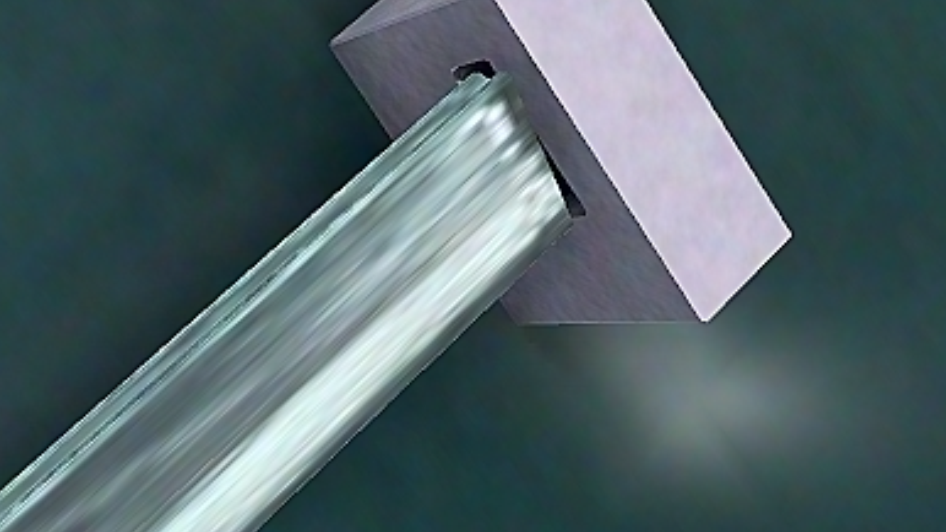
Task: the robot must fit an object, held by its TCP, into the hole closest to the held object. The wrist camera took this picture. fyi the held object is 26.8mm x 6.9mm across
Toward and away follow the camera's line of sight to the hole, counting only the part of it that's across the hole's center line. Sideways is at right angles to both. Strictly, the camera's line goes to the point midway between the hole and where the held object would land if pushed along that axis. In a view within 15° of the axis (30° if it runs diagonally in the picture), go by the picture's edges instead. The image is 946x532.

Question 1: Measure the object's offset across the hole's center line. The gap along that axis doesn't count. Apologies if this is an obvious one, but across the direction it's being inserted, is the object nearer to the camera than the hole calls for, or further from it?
nearer

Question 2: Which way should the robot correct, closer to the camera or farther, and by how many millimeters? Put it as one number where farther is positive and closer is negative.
+3.3 mm

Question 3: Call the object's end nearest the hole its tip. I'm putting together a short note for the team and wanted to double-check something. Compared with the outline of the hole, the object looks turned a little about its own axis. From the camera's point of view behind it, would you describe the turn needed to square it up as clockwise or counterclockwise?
Counterclockwise

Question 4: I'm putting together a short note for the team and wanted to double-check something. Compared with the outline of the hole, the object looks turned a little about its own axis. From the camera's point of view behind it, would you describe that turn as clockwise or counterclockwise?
Clockwise
